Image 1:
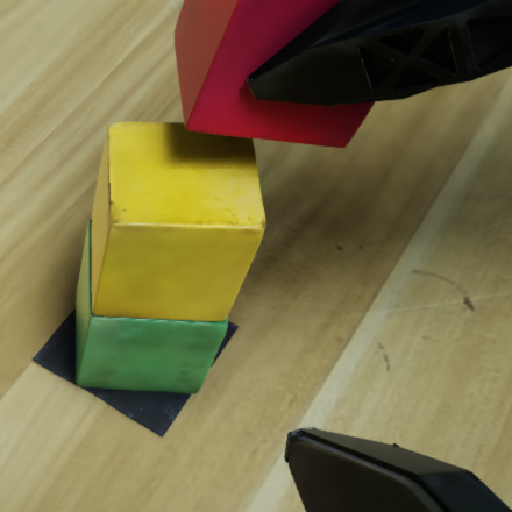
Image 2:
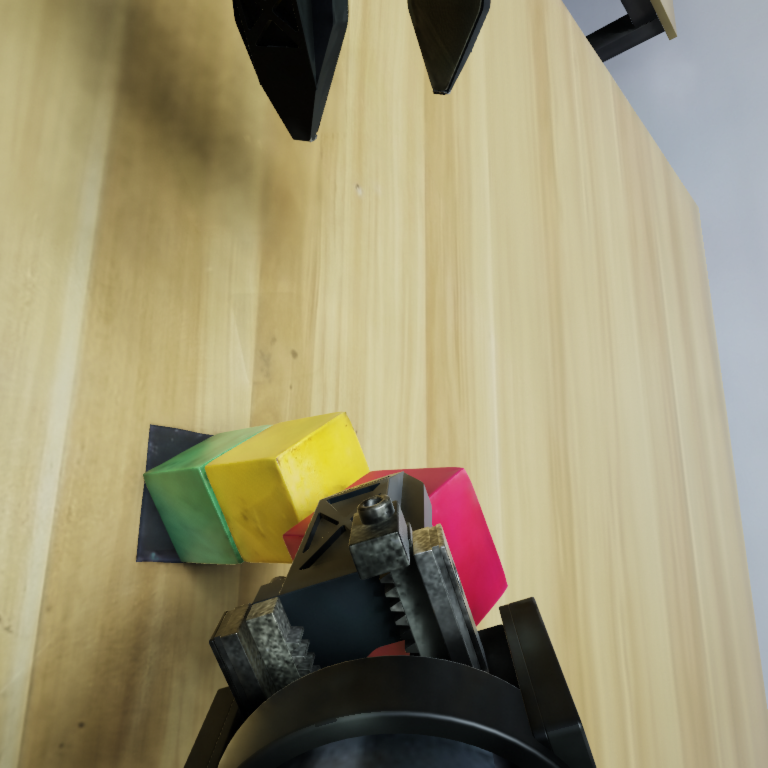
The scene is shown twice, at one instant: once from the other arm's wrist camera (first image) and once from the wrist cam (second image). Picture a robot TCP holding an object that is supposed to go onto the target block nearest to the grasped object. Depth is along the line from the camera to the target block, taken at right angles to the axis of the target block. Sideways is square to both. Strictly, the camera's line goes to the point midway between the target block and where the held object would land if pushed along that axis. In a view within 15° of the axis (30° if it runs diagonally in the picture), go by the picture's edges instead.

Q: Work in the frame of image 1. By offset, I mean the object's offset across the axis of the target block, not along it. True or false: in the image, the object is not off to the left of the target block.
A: True

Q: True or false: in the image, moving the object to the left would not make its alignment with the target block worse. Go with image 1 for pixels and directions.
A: True

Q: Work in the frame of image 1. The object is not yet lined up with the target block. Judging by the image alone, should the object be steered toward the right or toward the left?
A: Toward the left

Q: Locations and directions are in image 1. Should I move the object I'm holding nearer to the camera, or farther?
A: I should move it nearer.

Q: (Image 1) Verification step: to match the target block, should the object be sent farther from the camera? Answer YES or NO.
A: NO

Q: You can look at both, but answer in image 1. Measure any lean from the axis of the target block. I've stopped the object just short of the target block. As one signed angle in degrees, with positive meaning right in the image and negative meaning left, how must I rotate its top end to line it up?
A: -6°

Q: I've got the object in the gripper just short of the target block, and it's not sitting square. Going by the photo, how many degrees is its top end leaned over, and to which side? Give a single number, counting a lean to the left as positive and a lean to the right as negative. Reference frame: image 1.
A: -6°
